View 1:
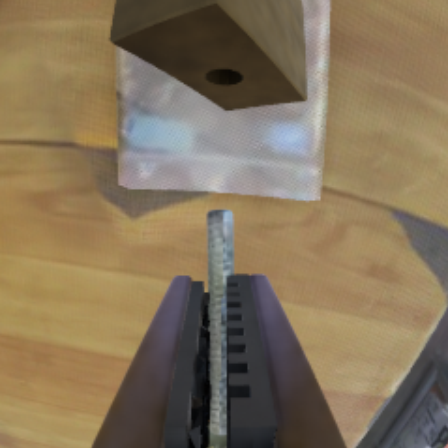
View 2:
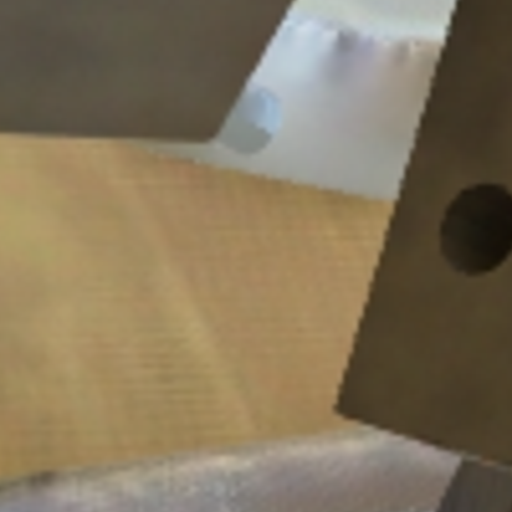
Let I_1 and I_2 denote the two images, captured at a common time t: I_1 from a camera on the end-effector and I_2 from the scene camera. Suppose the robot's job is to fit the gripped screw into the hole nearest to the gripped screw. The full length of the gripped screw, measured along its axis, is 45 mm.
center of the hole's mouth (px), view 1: x=224, y=77
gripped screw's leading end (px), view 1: x=219, y=210
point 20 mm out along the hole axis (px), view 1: x=220, y=175
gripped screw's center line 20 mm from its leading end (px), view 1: x=221, y=322
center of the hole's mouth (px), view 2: x=479, y=228
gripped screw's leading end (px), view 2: x=255, y=123
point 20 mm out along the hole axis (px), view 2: x=316, y=149
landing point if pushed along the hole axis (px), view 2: x=478, y=231
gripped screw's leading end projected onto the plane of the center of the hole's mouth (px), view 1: x=224, y=77
